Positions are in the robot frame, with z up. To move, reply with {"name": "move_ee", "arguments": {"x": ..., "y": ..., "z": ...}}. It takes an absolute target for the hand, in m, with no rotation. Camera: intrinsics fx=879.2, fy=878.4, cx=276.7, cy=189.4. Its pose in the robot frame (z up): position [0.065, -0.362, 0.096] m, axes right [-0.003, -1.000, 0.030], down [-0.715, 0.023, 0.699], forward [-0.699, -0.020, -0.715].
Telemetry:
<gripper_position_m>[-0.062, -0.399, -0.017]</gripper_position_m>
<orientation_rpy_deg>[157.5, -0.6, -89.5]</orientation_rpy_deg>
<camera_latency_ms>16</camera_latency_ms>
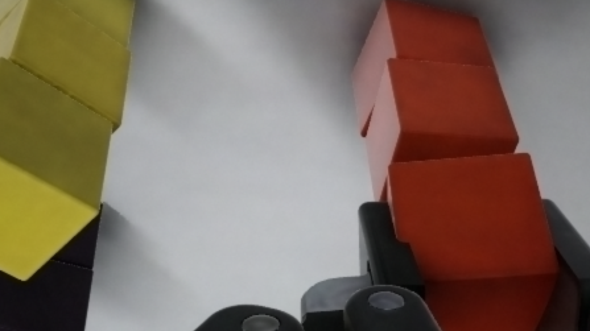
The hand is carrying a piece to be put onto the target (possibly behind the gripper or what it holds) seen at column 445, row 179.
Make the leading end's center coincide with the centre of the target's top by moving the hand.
{"name": "move_ee", "arguments": {"x": -0.074, "y": -0.402, "z": -0.035}}

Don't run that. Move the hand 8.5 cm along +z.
{"name": "move_ee", "arguments": {"x": -0.062, "y": -0.399, "z": 0.068}}
